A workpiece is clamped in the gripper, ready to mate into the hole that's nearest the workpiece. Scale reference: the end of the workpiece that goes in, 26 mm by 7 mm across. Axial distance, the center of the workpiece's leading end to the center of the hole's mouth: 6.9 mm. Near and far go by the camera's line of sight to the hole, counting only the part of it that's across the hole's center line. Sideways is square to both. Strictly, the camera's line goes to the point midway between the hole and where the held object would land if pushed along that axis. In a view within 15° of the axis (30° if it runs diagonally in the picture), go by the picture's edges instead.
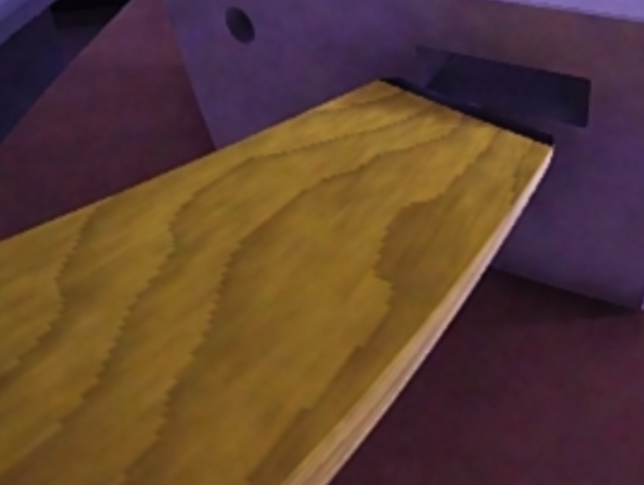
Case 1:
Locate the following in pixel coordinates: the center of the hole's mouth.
(498, 85)

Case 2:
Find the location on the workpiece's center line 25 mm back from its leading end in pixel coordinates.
(378, 191)

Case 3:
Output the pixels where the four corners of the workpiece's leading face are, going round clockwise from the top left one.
(398, 74), (556, 134), (552, 145), (396, 85)

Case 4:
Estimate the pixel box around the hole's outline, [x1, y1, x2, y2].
[414, 44, 590, 128]

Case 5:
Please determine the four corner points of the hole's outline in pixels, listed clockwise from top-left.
(414, 44), (590, 79), (587, 128), (420, 90)

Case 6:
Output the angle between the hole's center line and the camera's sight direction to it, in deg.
42°

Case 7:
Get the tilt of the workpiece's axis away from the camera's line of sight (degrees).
31°

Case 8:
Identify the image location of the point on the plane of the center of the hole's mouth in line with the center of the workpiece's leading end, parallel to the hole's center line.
(492, 83)

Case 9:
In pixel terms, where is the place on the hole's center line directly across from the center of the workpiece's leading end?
(478, 112)

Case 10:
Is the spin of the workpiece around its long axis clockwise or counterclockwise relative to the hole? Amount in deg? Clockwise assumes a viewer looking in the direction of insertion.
clockwise, 10°

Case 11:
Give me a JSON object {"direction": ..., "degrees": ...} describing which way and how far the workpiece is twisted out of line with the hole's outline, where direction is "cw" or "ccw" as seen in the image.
{"direction": "cw", "degrees": 10}

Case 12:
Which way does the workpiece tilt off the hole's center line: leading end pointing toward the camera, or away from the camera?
away

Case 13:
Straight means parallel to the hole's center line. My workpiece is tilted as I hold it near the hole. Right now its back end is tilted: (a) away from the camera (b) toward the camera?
b

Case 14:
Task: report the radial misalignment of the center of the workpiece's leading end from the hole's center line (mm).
1.0 mm
